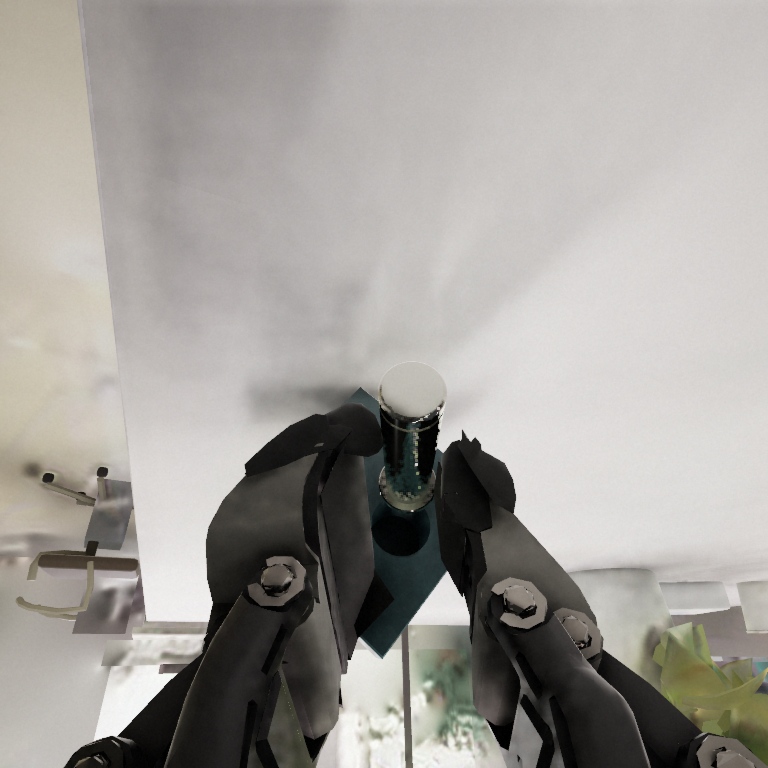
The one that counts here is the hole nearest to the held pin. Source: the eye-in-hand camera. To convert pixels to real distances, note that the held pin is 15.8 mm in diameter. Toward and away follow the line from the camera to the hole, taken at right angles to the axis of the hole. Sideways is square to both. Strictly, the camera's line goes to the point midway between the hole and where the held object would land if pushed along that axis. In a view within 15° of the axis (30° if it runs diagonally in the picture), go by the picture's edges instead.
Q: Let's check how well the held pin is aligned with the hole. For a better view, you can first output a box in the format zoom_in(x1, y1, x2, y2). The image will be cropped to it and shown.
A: zoom_in(270, 360, 530, 620)
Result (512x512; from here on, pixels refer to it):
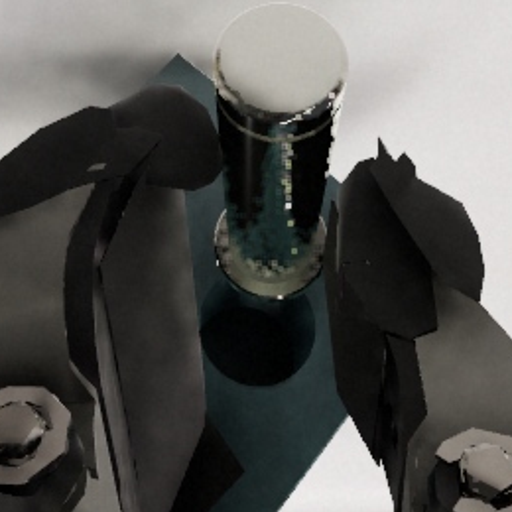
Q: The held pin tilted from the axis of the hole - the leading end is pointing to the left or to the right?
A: Right
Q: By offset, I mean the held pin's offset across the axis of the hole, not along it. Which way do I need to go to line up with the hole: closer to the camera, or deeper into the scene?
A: Closer to the camera.
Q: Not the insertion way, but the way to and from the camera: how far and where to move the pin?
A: 6.5 mm closer to the camera
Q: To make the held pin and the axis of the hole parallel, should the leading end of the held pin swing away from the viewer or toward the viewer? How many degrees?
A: Toward, 3°
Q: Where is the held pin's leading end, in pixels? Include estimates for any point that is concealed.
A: [270, 246]
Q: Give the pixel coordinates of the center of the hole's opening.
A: [257, 324]
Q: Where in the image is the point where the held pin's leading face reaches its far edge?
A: [290, 197]
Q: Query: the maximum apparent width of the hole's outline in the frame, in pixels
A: 121 px
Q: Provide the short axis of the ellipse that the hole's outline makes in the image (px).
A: 115 px
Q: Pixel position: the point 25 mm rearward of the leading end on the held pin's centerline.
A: [274, 187]
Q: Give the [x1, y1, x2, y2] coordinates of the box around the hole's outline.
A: [198, 267, 315, 386]
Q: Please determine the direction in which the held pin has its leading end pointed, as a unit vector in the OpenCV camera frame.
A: [0.03, 0.47, 0.88]
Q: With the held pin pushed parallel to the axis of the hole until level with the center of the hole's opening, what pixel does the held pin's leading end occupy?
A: [258, 280]
